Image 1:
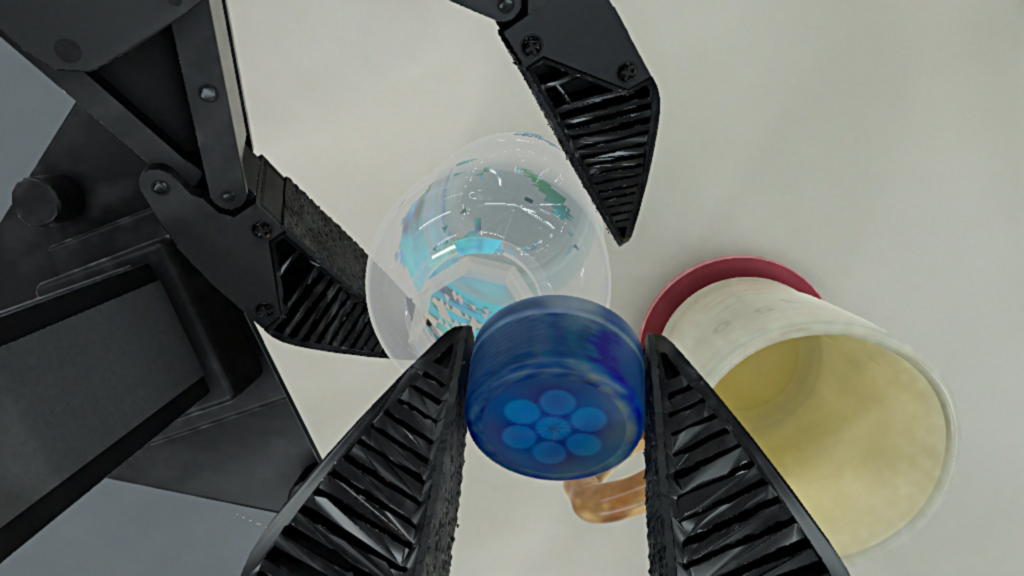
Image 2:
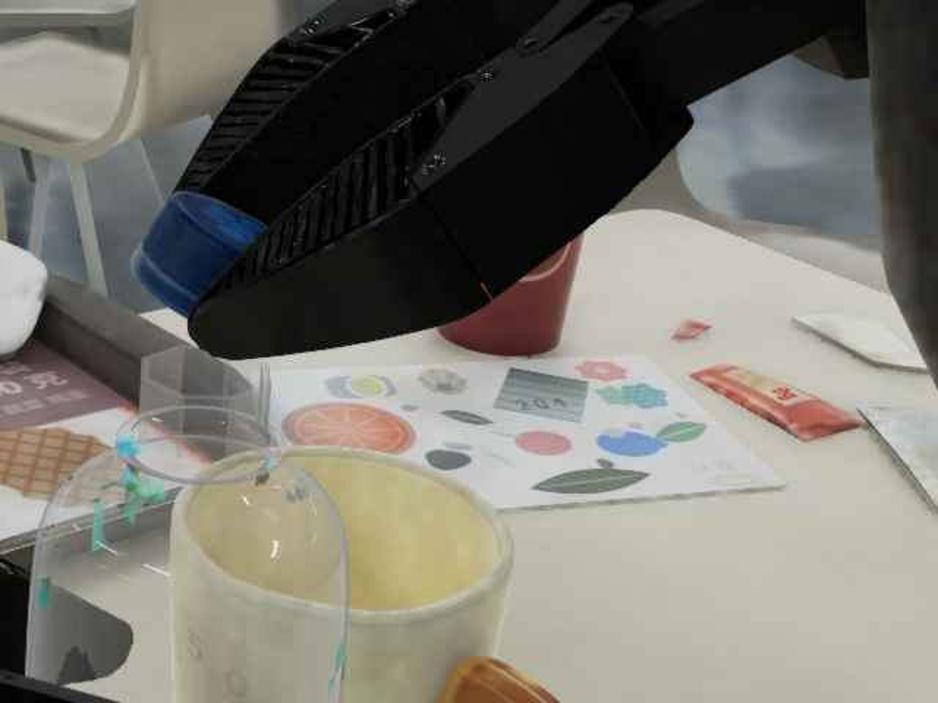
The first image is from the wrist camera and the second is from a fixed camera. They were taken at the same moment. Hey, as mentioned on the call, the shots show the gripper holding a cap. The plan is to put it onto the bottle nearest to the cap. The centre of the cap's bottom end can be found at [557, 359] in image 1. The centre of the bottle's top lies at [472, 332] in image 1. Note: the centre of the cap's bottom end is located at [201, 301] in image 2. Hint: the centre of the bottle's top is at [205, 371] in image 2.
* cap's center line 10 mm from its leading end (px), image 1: [555, 399]
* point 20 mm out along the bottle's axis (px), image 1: [461, 366]
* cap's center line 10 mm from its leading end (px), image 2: [225, 257]
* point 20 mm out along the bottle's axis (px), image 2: [211, 272]
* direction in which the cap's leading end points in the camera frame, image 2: [-0.51, 0.83, 0.23]
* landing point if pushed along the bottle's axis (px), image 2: [198, 336]
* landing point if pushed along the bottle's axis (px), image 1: [556, 346]
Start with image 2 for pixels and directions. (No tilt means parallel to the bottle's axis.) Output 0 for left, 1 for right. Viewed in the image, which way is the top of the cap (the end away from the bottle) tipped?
1
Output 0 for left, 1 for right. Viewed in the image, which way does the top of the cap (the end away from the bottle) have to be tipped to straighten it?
0
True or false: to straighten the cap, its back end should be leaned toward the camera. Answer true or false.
true
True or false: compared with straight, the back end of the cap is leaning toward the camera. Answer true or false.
false
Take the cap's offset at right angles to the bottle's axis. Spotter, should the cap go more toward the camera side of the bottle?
Yes
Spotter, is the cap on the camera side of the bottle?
No
